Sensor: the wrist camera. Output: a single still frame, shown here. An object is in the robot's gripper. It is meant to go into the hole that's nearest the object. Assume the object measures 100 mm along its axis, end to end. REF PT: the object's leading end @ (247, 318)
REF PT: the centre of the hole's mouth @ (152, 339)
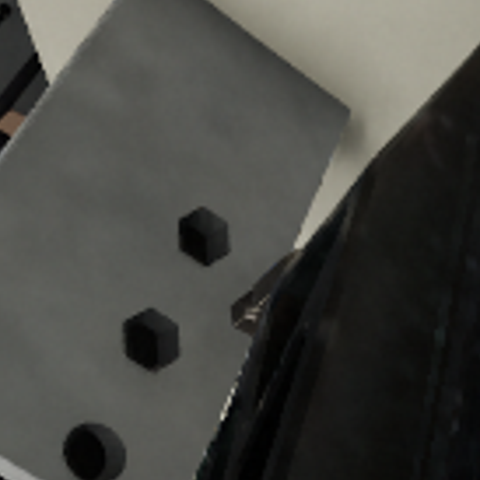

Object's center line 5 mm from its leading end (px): (257, 309)
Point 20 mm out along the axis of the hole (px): (195, 324)
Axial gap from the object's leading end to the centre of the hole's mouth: 30.2 mm
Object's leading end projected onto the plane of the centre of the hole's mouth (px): (175, 343)
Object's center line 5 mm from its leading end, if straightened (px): (261, 313)
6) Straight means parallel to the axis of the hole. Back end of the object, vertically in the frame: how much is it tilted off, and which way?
9°, up
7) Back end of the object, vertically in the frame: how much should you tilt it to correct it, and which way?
9°, down
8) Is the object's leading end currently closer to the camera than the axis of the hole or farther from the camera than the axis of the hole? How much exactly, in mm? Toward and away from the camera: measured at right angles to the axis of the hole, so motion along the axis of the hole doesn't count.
Farther, 4.4 mm
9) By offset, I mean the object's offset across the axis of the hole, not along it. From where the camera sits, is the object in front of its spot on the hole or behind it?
behind
